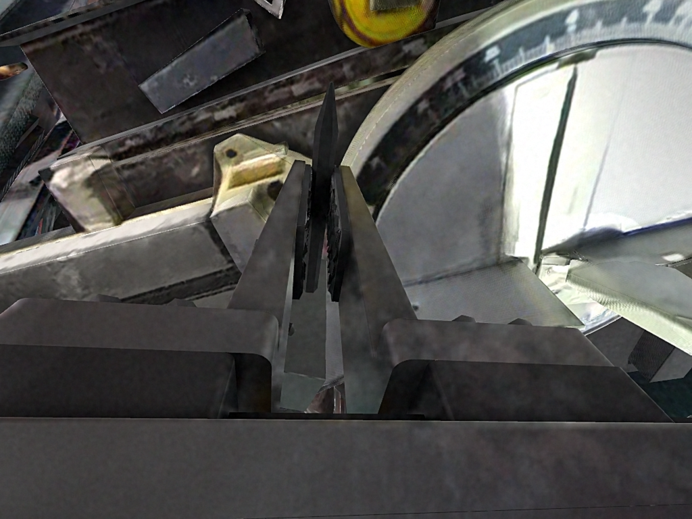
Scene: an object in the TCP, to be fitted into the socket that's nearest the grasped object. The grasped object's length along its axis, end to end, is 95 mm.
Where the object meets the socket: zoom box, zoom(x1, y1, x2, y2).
zoom(240, 210, 390, 360)
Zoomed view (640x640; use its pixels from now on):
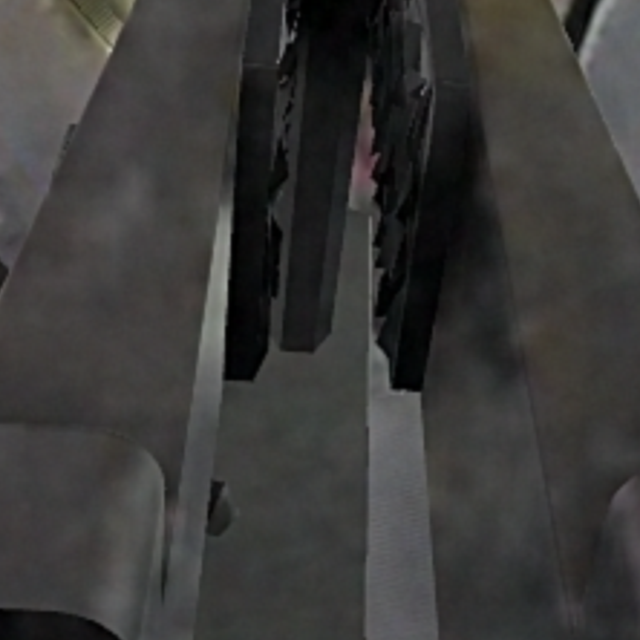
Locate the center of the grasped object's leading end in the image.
(298, 332)
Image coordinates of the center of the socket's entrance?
(203, 505)
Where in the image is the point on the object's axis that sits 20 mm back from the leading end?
(310, 215)
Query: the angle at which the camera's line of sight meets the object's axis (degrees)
39.7
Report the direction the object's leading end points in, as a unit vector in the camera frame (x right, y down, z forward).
[-0.15, 0.70, 0.69]
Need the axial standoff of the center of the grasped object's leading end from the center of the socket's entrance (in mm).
31.4
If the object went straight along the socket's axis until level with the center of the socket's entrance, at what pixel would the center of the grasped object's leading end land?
(221, 496)
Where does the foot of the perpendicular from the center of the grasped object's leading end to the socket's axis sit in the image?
(279, 339)
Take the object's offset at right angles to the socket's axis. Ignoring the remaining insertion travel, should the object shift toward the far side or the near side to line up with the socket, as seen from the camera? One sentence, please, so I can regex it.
It should shift toward the near side.
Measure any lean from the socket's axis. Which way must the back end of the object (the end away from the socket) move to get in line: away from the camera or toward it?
Away from the camera
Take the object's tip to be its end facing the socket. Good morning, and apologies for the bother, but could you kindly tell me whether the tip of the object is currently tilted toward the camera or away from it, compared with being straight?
Away
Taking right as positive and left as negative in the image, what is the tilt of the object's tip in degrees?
12.2°
